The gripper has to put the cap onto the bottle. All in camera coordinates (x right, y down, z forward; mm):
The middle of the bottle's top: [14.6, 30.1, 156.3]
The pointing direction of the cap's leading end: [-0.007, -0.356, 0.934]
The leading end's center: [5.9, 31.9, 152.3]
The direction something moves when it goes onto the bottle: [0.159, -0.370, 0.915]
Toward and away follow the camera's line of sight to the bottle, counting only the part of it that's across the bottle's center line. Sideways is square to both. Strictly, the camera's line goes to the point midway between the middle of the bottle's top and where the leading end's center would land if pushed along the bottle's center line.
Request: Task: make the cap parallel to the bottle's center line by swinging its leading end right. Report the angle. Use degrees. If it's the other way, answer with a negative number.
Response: 9
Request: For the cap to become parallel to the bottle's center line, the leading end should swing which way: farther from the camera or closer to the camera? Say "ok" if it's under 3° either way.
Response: ok
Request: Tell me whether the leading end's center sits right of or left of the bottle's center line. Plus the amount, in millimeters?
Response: 8 mm left
